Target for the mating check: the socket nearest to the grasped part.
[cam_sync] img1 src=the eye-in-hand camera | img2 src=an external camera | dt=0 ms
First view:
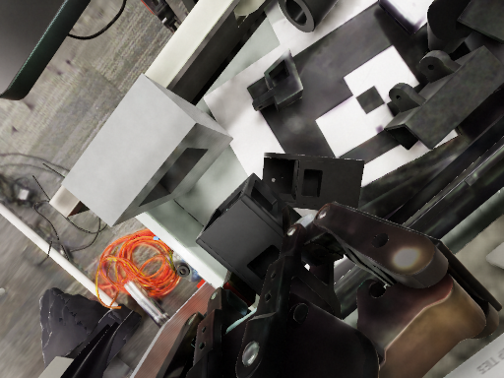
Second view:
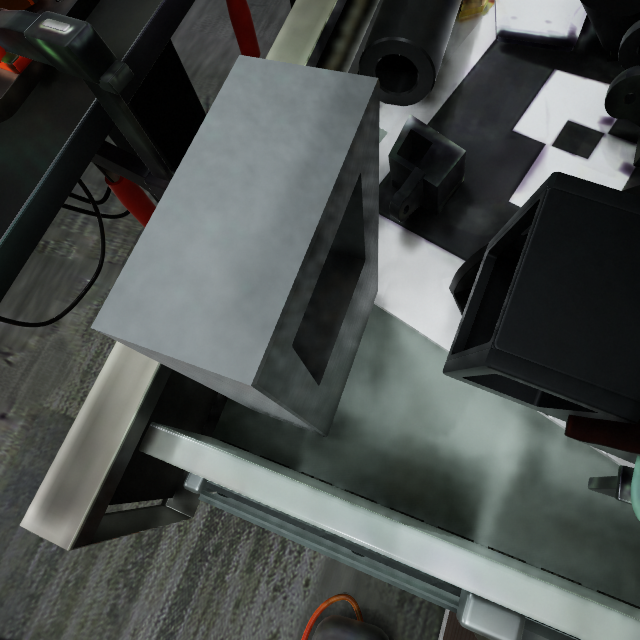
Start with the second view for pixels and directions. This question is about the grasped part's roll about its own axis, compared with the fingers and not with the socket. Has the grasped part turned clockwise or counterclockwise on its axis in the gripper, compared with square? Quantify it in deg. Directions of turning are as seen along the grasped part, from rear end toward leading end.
Counterclockwise, 1°

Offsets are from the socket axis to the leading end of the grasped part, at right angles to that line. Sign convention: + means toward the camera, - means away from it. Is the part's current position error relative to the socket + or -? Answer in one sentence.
The error is +.

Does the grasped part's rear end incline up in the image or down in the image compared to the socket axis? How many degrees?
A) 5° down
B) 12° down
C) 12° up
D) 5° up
A

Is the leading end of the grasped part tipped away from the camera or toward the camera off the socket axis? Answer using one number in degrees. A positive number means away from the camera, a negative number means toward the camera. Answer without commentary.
-5

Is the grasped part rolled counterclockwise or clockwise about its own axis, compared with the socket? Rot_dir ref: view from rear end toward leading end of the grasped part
Counterclockwise
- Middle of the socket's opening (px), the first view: (177, 174)
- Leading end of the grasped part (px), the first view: (226, 203)
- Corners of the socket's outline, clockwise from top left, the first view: (186, 147), (208, 149), (171, 193), (137, 207)
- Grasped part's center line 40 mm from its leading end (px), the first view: (269, 242)
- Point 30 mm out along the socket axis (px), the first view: (210, 203)
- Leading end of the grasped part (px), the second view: (487, 289)
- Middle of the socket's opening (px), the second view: (337, 292)
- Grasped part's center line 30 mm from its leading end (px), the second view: (605, 331)
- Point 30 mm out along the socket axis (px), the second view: (441, 323)
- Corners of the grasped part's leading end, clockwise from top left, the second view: (554, 167), (484, 366), (440, 373), (488, 240)
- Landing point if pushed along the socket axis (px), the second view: (347, 251)
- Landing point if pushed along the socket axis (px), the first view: (182, 164)
